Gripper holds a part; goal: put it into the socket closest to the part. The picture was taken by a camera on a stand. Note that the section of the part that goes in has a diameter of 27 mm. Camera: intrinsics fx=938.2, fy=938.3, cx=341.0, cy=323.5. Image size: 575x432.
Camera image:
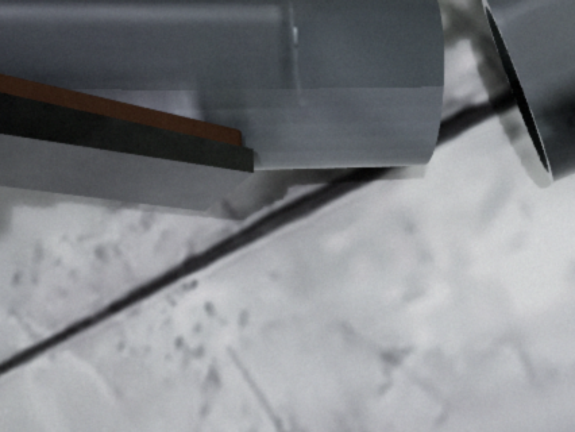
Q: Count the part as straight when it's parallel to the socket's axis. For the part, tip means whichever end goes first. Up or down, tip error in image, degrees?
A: Down 23°

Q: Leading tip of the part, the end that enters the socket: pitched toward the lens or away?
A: Away

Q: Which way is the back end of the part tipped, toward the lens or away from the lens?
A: Toward the lens

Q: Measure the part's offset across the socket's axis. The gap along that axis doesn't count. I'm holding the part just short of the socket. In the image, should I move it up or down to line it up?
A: down

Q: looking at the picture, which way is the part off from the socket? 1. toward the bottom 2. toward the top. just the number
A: 2
